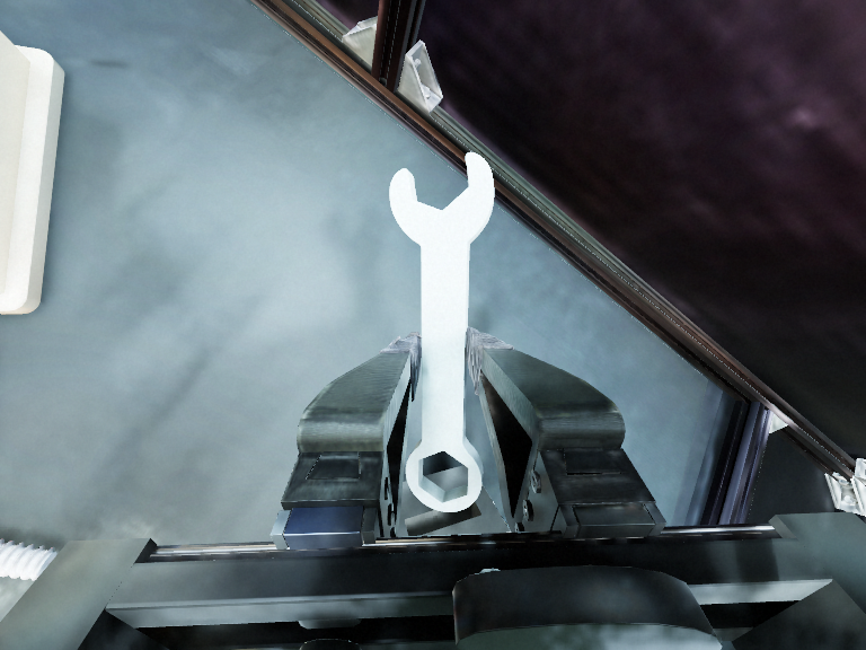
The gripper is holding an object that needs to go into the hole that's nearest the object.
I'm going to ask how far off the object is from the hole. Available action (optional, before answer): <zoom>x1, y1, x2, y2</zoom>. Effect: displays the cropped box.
<zoom>190, 240, 550, 600</zoom>
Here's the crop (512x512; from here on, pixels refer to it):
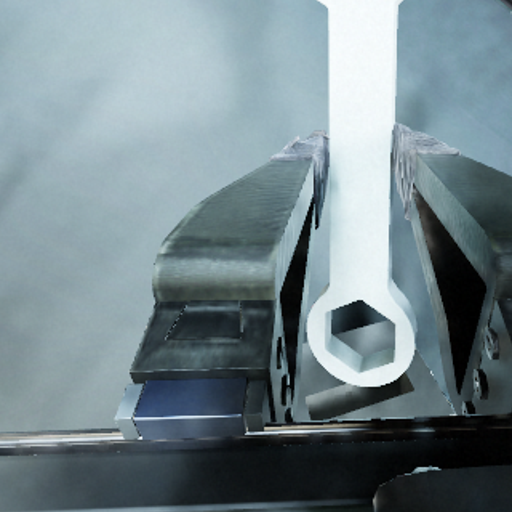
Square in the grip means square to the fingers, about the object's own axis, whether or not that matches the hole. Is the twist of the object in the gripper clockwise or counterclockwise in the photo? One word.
clockwise
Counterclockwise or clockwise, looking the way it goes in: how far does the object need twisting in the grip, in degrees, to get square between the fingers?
counterclockwise, 15 degrees
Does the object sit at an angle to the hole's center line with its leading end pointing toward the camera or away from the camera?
Toward
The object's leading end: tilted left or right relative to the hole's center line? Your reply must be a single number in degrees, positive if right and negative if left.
1
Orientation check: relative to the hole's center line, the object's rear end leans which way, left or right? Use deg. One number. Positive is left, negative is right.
1
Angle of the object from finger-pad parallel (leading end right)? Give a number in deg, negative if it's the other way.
0
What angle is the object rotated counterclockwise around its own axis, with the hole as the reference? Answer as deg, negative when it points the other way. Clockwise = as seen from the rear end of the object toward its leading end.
-33
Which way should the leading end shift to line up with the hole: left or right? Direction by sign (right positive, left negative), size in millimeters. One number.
0
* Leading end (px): [361, 377]
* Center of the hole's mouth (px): [360, 393]
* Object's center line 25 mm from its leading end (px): [361, 312]
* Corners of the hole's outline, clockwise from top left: [304, 397], [402, 366], [415, 390], [312, 425]
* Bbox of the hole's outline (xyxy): [304, 366, 415, 425]
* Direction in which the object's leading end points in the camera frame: [0.00, 0.99, 0.17]
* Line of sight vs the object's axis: 51°
